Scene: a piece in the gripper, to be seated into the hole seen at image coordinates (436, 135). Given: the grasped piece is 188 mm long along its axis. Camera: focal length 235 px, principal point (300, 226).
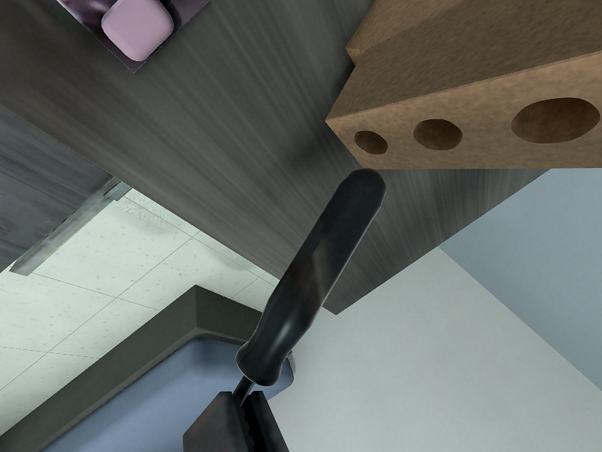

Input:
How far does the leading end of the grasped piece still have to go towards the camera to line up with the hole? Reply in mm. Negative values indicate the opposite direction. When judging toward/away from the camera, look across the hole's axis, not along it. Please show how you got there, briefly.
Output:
Leading end at (373, 172), hole at (436, 135)
Gap along the axis ≈ 31.6 mm
Pushed straight in, it lands at (405, 111)
Its miss has a component of 14.0 px nearer to the camera
Scale that way ≈ 1.7 px/mm
Offset = 14.0 / 1.7 = 8.2 mm
So: -8.2

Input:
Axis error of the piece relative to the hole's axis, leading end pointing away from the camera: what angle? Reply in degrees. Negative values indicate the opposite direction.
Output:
-1

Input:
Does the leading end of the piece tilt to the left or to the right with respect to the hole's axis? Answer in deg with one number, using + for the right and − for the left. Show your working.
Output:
Leading end at (373, 172)
50 mm back along its center line: (309, 279)
If it were straight, that would be at (317, 283)
The difference has a component of 9.4 px to the left
At about 2.64 px/mm, that's 9.4 / 2.64 = 3.6 mm
Its tail end leans asin(3.6 / 50) = 4° that way, so its leading end points to the right
So: 4

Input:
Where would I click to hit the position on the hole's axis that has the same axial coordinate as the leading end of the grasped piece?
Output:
(407, 196)
